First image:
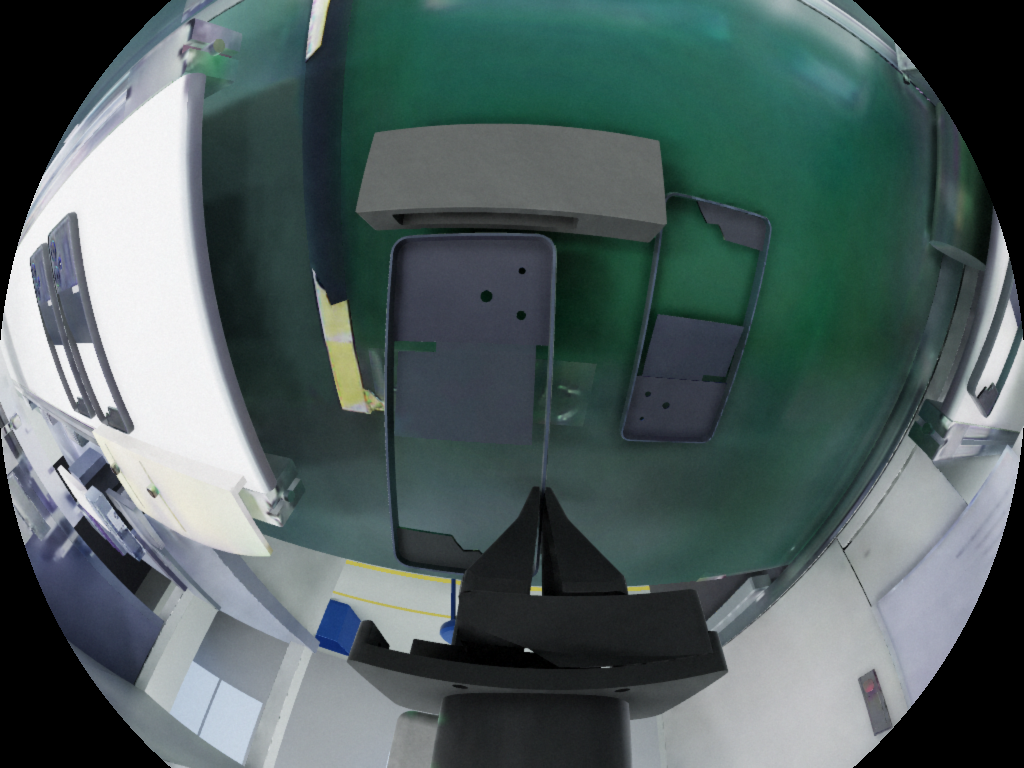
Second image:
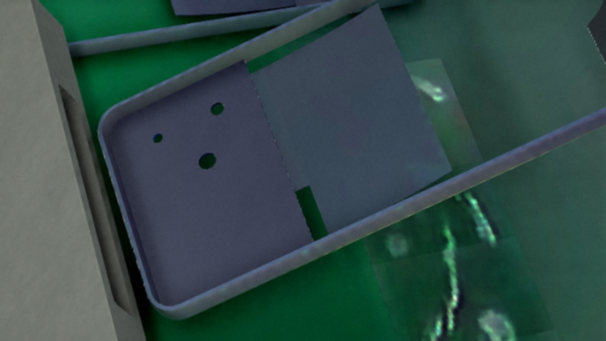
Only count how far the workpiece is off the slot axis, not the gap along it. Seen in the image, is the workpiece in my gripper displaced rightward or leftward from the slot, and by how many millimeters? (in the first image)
Leftward, 4 mm

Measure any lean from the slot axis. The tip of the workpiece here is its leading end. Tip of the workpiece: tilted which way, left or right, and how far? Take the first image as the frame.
2° to the left

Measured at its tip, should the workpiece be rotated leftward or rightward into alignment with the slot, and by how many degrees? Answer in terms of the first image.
Rightward, 2°

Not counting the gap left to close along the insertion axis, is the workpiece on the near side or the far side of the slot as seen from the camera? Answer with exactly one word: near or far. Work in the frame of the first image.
far

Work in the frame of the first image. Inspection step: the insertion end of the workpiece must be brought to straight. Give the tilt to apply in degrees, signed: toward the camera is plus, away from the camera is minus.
-2°

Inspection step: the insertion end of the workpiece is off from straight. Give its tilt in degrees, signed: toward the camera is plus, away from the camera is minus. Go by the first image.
2°
